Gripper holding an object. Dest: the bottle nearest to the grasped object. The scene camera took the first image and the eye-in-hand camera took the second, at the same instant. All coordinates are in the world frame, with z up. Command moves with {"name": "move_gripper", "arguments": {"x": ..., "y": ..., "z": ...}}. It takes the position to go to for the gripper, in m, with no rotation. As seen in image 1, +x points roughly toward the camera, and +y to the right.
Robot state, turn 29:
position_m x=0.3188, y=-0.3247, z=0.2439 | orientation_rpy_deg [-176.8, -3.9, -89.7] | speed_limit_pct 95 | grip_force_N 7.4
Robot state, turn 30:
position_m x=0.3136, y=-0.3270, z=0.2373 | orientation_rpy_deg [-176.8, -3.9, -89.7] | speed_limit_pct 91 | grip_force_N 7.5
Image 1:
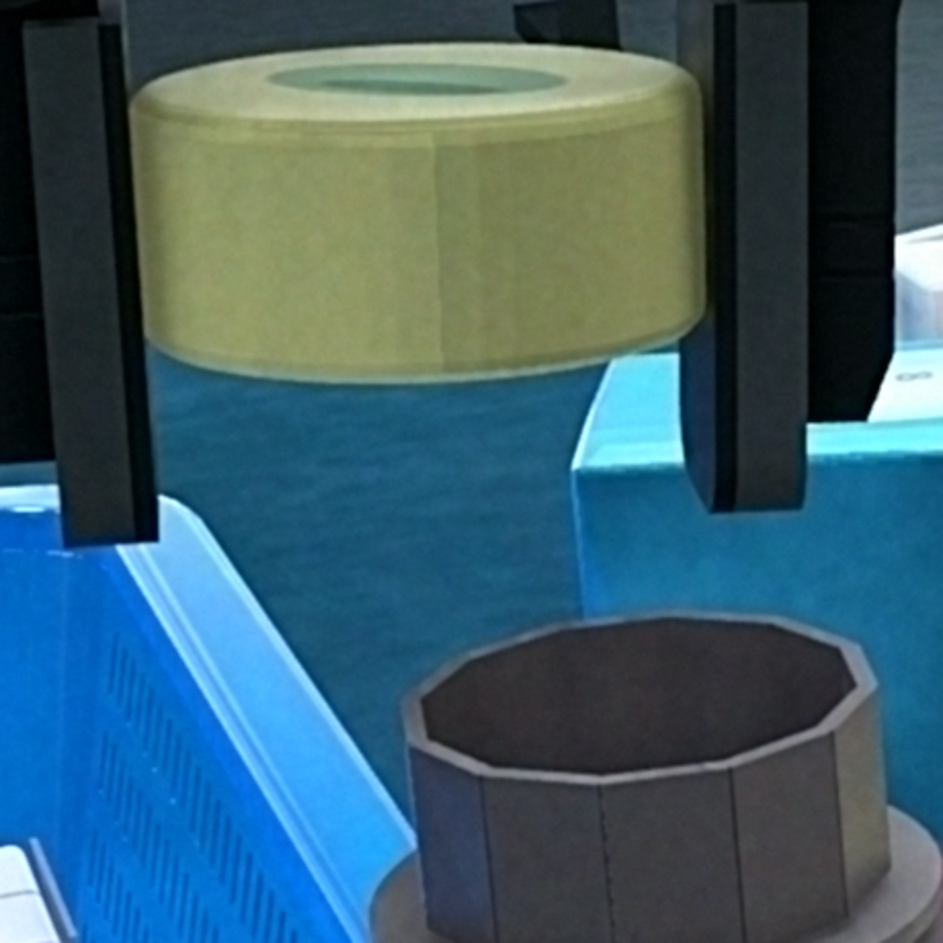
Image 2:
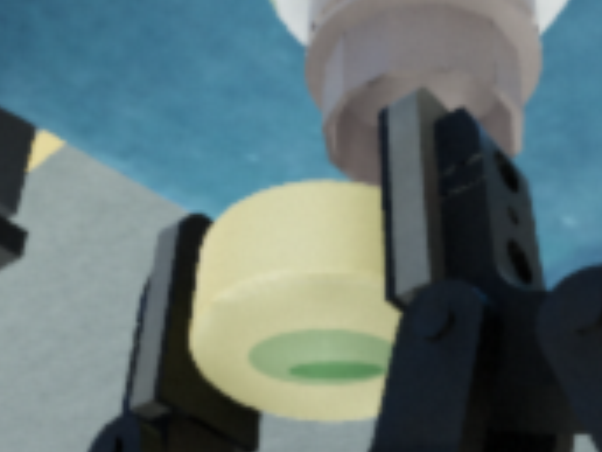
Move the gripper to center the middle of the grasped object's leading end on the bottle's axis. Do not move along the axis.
{"name": "move_gripper", "arguments": {"x": 0.3232, "y": -0.3151, "z": 0.2373}}

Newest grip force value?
7.5 N

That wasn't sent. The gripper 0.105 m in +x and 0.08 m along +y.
{"name": "move_gripper", "arguments": {"x": 0.4186, "y": -0.2470, "z": 0.2373}}
